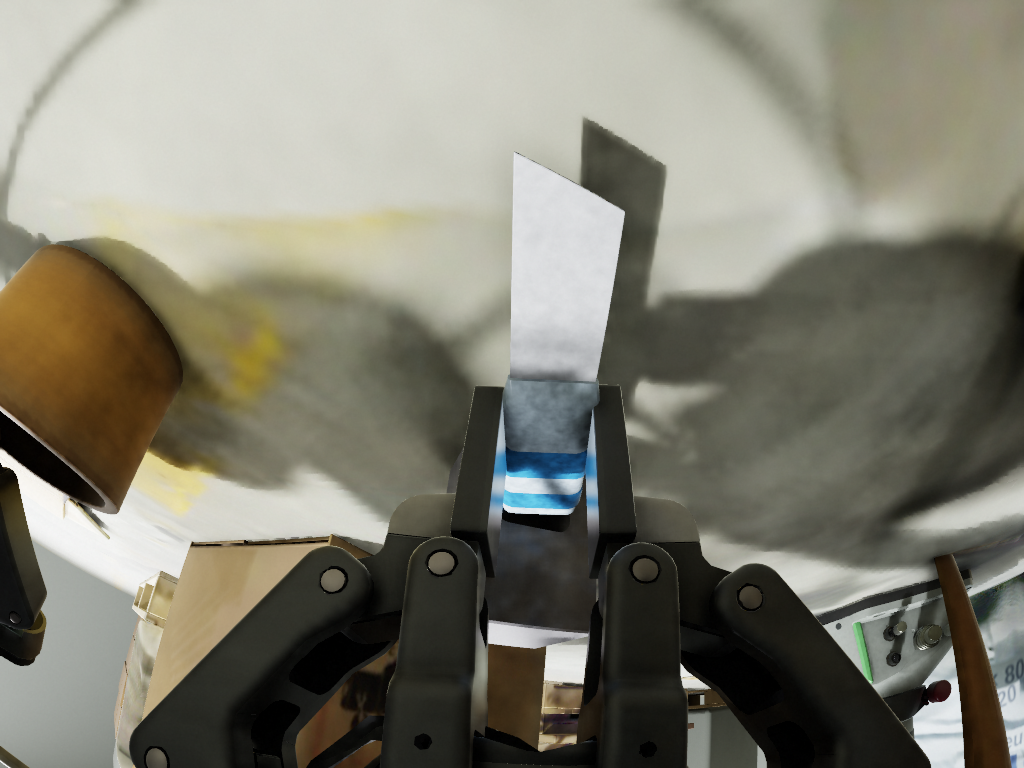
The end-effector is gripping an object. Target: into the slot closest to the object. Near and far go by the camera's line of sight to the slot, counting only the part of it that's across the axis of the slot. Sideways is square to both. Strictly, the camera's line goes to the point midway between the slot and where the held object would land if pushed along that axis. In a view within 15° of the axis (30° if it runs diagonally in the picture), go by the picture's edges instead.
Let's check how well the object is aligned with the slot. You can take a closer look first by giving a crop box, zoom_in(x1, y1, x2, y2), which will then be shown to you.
zoom_in(450, 280, 830, 660)
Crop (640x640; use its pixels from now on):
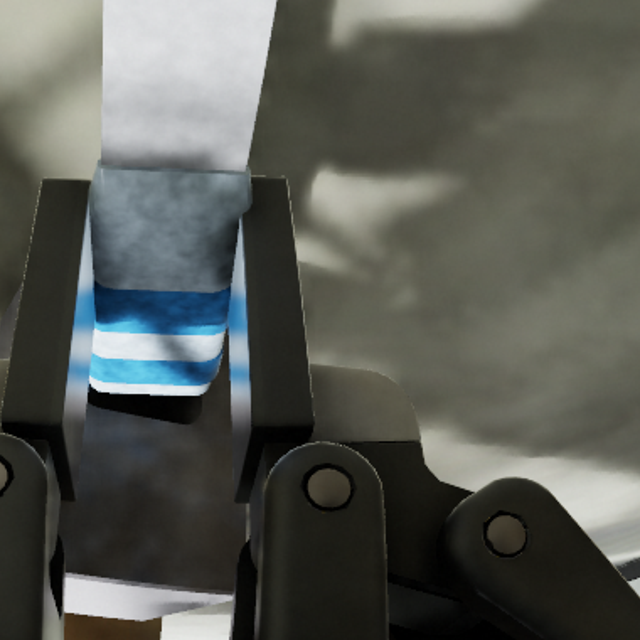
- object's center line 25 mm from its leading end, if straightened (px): (215, 324)
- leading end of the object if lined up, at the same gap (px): (151, 386)
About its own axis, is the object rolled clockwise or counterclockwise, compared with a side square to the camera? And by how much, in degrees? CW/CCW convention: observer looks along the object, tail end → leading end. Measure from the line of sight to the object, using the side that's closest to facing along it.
5° counterclockwise
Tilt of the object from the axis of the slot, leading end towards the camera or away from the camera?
away
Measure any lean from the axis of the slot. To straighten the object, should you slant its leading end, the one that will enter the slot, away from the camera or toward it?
toward
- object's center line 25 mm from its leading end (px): (159, 300)
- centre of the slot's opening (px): (142, 393)
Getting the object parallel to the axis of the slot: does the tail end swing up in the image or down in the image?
down
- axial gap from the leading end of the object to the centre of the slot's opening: 4 mm
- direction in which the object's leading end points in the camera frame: [-0.01, 0.71, 0.71]
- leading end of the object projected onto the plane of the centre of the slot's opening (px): (141, 391)
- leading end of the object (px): (149, 384)
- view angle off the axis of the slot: 31°
